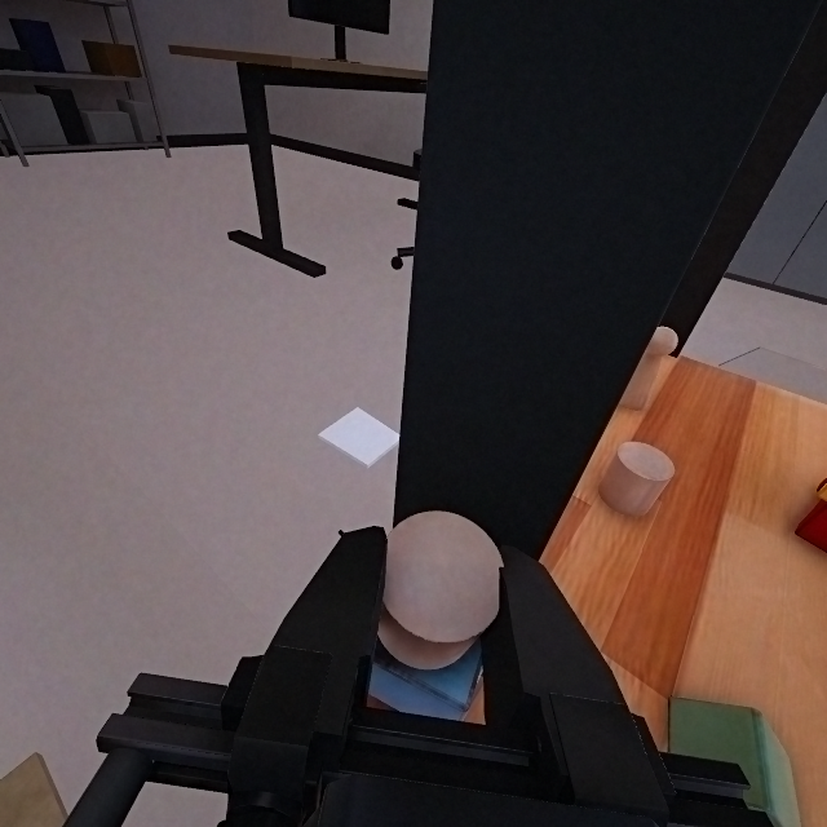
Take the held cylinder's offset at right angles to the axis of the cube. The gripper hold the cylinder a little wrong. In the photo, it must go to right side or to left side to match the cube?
Right side
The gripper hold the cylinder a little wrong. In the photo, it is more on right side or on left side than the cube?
Left side
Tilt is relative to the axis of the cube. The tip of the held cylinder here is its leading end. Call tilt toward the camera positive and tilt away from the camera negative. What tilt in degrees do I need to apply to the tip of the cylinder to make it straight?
+9.3°
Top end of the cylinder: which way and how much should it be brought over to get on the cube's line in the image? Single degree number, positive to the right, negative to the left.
-3.7°
